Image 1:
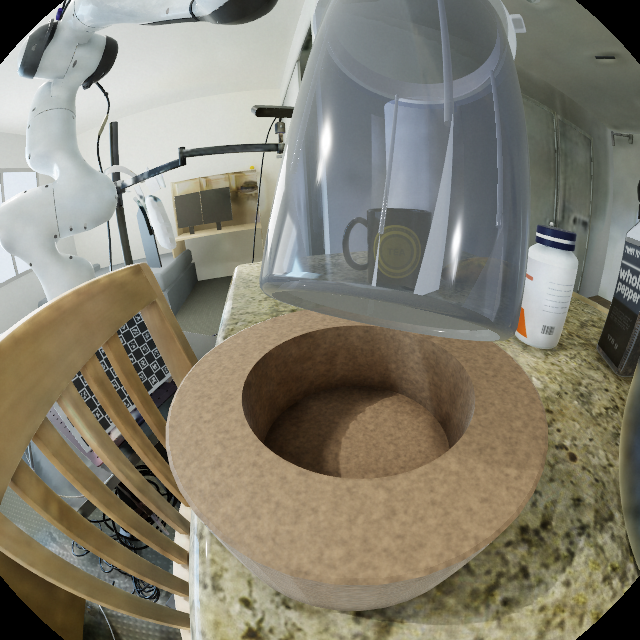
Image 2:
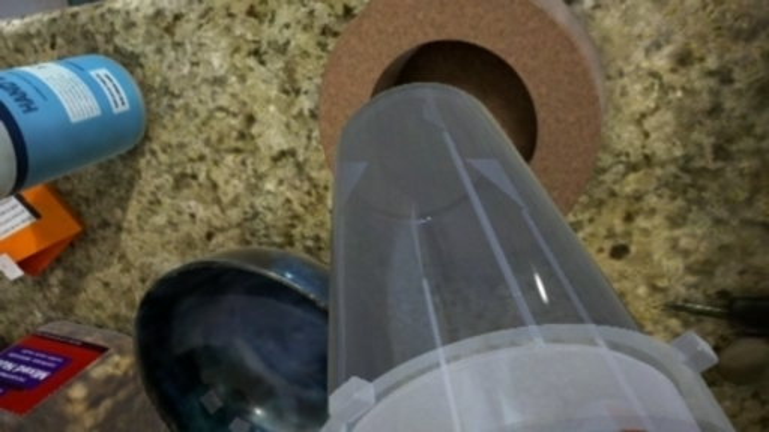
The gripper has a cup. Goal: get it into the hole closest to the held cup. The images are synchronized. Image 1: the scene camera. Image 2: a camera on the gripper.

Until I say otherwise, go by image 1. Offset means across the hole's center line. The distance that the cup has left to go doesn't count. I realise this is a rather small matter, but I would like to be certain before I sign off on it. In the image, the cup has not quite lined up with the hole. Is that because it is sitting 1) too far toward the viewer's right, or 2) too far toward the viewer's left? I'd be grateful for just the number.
1
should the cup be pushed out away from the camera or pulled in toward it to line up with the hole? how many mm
pushed out away from the camera, 5.5 mm
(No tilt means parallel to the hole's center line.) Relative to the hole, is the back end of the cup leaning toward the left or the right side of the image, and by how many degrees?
Toward the right side, 9.3 degrees
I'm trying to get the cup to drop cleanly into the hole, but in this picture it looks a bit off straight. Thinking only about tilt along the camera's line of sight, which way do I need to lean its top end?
Toward the camera
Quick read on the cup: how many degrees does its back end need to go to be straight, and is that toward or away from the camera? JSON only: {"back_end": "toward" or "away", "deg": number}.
{"back_end": "toward", "deg": 30.5}
